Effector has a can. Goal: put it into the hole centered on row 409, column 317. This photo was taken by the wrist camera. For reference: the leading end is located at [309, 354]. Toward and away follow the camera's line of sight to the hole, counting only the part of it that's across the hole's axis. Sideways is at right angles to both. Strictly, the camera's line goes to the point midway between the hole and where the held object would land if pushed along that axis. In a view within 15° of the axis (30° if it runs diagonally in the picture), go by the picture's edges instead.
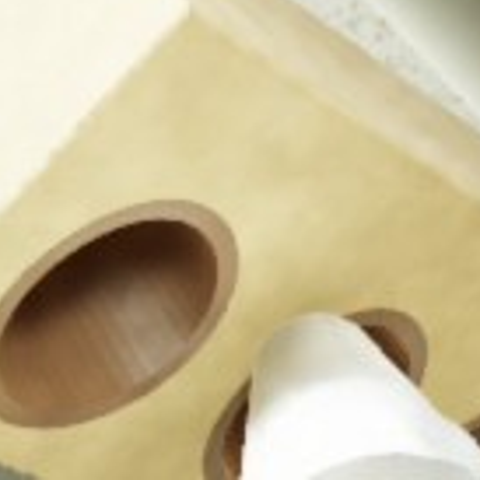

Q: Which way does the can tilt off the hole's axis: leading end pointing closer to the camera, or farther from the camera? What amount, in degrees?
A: farther, 20 degrees

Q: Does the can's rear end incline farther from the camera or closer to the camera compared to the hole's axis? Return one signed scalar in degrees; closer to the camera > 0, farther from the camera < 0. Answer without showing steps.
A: +20

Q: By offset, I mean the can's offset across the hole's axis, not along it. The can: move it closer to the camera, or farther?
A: Farther

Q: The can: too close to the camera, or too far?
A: Too close

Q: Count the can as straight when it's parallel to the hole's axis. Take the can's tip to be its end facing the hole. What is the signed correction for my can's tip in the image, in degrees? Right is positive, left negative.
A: -11°

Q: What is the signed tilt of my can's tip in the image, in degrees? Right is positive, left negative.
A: 11°
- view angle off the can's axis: 38 degrees
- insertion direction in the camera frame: [-0.44, -0.52, 0.73]
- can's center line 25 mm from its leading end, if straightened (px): [395, 478]
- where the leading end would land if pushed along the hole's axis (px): [296, 335]
